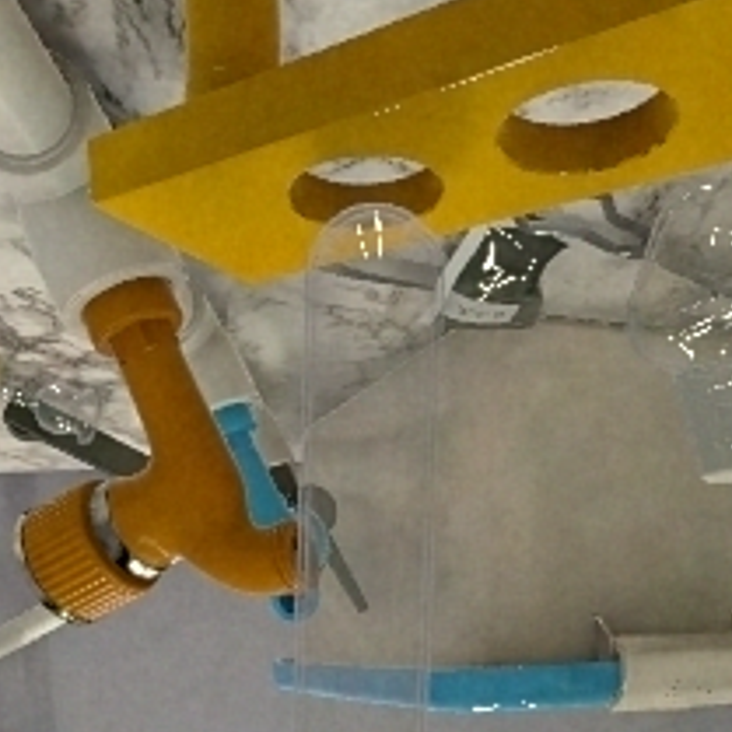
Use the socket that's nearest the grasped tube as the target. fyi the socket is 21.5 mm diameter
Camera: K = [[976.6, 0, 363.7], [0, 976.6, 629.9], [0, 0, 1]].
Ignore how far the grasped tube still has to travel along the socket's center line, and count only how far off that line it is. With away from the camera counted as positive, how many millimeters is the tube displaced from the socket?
-2.4 mm

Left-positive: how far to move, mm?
1.6 mm

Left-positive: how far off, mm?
-1.6 mm

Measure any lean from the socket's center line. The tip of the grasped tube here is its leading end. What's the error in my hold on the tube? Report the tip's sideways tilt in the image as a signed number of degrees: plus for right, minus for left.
4°

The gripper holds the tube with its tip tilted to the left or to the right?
The tip is tilted to the right.

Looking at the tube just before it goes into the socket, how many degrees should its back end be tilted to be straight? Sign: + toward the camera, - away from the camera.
+5°

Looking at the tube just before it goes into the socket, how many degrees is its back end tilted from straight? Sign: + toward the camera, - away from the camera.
-5°

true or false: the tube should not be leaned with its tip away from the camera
false
